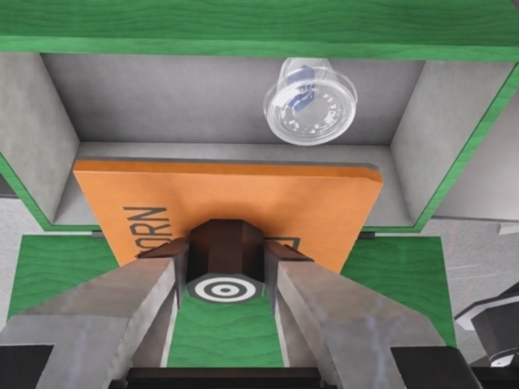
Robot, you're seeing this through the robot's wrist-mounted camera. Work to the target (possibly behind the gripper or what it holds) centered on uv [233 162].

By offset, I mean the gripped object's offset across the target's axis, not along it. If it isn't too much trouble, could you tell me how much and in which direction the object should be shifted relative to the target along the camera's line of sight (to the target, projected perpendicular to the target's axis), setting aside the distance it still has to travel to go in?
1.8 mm toward the camera
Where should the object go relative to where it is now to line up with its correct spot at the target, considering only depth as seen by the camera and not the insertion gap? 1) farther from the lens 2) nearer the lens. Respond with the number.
2
